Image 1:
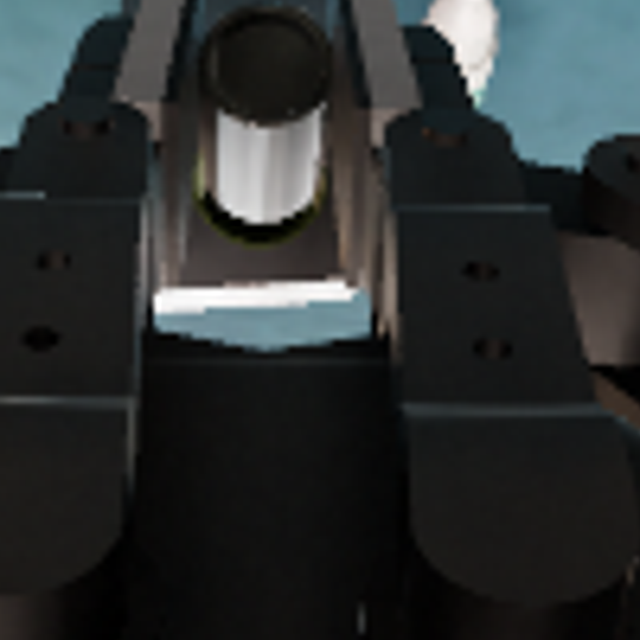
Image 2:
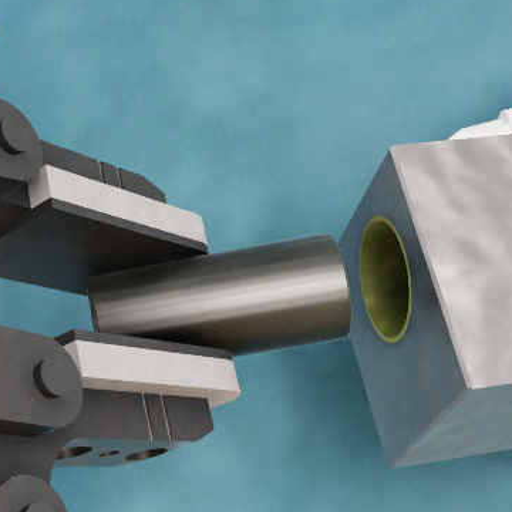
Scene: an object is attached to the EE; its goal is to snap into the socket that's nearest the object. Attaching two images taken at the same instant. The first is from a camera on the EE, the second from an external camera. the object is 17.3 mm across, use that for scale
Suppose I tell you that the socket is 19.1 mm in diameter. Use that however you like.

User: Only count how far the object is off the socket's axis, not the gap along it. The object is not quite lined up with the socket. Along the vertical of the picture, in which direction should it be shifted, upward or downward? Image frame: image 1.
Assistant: Downward

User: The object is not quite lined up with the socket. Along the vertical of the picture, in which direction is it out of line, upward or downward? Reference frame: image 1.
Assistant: Upward

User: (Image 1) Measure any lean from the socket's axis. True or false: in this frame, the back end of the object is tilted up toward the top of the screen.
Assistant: True

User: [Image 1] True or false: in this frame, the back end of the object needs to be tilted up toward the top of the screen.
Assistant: False
